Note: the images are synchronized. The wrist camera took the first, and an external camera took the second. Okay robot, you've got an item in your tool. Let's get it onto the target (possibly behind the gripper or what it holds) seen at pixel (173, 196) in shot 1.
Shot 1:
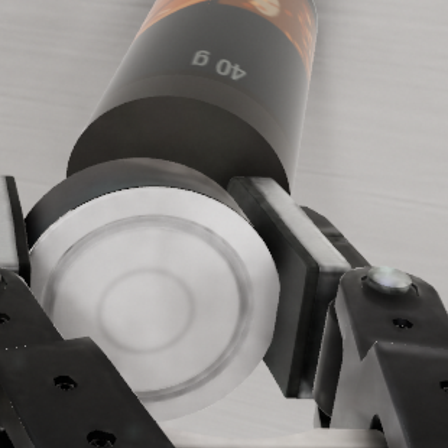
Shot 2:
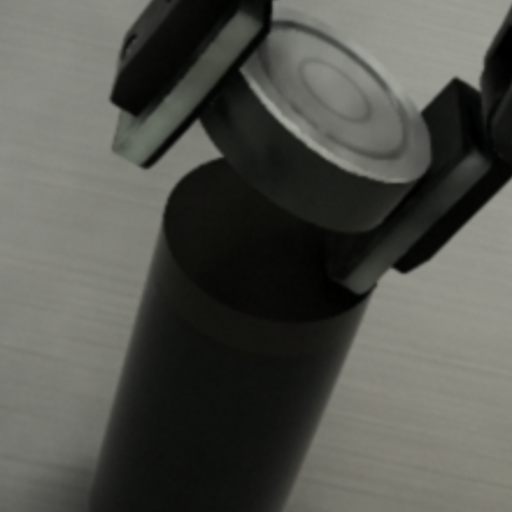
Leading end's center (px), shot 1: (130,273)
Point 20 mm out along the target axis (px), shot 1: (151,257)
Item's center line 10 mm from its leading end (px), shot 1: (142,303)
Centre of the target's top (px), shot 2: (274,235)
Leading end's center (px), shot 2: (291,142)
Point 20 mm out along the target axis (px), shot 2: (300,158)
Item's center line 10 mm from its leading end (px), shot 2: (325,101)
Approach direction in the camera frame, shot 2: [-0.23, 0.68, 0.70]
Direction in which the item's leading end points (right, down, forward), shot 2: [-0.57, 0.67, 0.47]
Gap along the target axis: 2.4 cm
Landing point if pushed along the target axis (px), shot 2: (260,236)
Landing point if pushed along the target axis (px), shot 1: (158,198)
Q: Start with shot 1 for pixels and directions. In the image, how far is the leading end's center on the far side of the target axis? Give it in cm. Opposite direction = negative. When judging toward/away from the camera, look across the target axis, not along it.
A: +0.1
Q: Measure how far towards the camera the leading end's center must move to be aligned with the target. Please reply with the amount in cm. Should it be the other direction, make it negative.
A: +0.1
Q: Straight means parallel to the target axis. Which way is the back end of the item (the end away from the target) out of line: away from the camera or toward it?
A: Toward it
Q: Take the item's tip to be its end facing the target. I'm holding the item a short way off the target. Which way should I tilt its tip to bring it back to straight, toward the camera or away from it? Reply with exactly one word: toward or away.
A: toward
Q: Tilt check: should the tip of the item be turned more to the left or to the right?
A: right
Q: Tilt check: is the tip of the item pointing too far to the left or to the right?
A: left
